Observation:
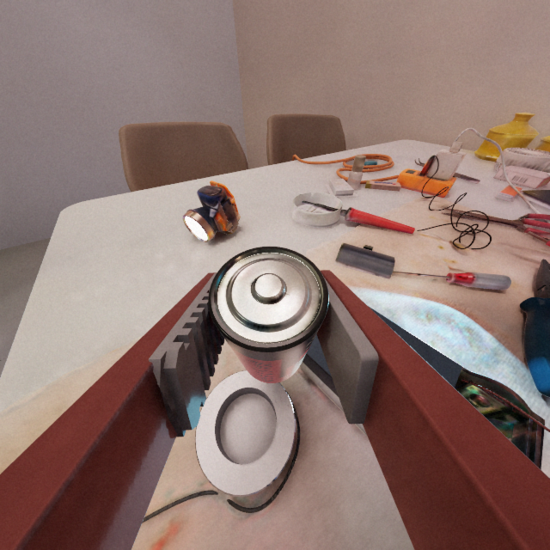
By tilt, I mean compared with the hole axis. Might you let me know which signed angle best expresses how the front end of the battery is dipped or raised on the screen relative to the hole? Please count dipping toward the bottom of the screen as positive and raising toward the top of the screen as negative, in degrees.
-10°

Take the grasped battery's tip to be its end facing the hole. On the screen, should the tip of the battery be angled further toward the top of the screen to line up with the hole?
No

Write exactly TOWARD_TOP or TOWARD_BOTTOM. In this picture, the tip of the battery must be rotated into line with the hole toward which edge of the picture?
TOWARD_BOTTOM

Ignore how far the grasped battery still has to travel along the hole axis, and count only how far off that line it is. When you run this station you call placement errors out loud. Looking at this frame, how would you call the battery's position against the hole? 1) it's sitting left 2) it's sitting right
2

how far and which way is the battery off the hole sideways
15 mm right

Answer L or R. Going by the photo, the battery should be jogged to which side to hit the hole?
L

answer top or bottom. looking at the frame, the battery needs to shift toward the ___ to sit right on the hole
bottom

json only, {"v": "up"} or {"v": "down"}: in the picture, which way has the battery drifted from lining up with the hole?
{"v": "up"}

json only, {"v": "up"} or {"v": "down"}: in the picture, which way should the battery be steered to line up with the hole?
{"v": "down"}
